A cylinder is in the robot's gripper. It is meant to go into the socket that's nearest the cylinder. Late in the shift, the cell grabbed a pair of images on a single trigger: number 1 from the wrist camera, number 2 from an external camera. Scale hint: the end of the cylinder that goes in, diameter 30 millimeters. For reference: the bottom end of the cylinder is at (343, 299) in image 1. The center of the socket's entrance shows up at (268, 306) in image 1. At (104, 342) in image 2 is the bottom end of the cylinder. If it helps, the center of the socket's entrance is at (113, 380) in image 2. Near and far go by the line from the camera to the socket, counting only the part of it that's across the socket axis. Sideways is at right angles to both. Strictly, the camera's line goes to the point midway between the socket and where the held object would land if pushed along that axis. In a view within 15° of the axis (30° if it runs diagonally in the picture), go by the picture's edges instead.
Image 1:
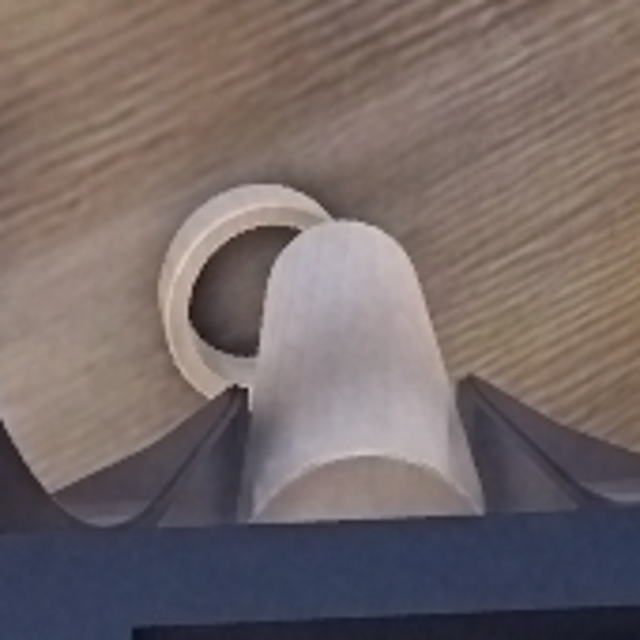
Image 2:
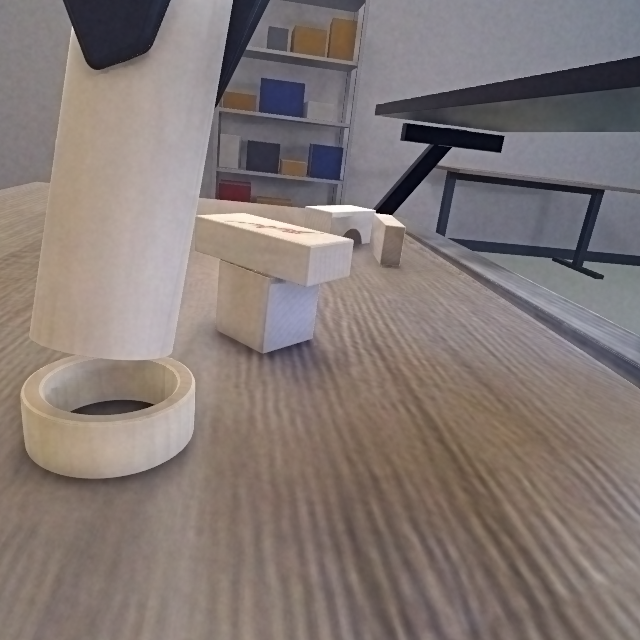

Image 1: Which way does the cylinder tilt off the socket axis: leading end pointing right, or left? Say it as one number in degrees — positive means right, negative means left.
11
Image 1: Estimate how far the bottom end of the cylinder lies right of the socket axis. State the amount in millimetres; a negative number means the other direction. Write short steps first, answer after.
Leading end at (343, 299), socket at (268, 306)
Gap along the axis ≈ 16.5 mm
Pushed straight in, it lands at (322, 270)
Its miss has a component of 65.7 px right
Scale that way ≈ 4.97 px/mm
Offset = 65.7 / 4.97 = 13.2 mm
=> 13.2
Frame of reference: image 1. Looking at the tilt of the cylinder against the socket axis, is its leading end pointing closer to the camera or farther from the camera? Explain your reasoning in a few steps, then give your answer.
Leading end at (343, 299)
50 mm back along its center line: (352, 419)
If it were straight, that would be at (431, 425)
The difference has a component of 47.9 px closer to the camera
At about 6.49 px/mm, that's 47.9 / 6.49 = 7.4 mm
Its back end leans asin(7.4 / 50) = 9° that way, so its leading end points farther from the camera
=> Farther
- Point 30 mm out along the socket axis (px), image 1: (299, 370)
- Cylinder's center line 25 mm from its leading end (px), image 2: (121, 233)
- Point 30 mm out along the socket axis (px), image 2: (110, 269)
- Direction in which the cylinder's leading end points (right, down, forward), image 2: [-0.20, 0.97, 0.11]
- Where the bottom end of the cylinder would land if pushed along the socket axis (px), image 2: (106, 406)
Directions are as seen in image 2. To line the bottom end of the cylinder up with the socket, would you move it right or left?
Right
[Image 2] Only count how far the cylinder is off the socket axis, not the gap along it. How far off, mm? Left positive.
1.7 mm
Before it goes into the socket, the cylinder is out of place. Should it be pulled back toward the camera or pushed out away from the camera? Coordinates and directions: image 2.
Pushed out
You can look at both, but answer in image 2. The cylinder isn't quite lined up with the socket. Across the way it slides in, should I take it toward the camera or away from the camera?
away
